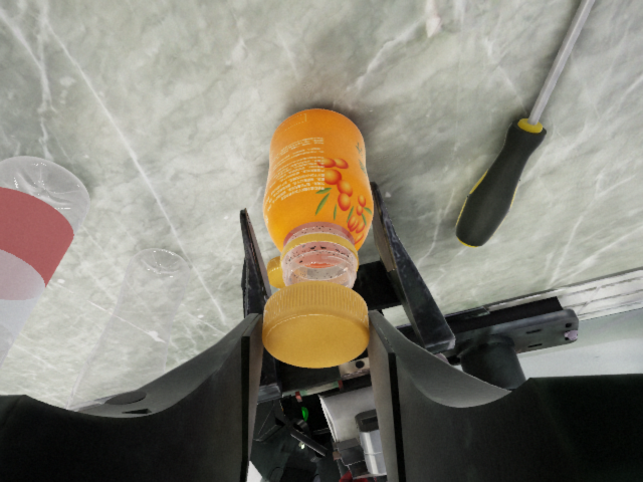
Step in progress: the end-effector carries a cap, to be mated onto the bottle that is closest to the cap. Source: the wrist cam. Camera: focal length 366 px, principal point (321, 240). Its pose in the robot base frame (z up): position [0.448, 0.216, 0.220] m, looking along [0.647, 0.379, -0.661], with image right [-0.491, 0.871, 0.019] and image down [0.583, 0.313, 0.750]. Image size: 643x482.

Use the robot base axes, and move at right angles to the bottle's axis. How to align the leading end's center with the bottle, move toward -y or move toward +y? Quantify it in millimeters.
+y, 13 mm
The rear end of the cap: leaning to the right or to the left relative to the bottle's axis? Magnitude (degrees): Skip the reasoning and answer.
0°
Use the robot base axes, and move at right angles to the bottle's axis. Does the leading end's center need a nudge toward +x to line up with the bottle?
Yes
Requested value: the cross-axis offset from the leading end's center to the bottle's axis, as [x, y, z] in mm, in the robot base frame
[19.0, 12.9, 0.0]
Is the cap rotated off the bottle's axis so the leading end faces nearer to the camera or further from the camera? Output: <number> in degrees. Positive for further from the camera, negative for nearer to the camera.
5
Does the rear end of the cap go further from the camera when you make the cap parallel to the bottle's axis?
Yes
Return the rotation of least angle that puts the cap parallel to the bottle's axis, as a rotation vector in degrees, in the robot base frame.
[-3, 4, 0]
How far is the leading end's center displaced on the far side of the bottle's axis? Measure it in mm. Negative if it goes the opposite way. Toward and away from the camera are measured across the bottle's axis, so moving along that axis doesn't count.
-23
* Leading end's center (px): (316, 314)
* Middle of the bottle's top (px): (319, 283)
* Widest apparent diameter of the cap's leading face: 103 px
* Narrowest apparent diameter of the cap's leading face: 61 px
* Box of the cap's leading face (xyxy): [264, 280, 367, 341]
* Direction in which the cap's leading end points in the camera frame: [-0.01, -0.69, 0.72]
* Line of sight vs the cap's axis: 55°
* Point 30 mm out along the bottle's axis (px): (320, 339)
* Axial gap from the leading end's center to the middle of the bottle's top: 31 mm
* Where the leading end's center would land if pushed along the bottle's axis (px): (315, 253)
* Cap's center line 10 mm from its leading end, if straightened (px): (316, 337)
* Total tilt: 5°
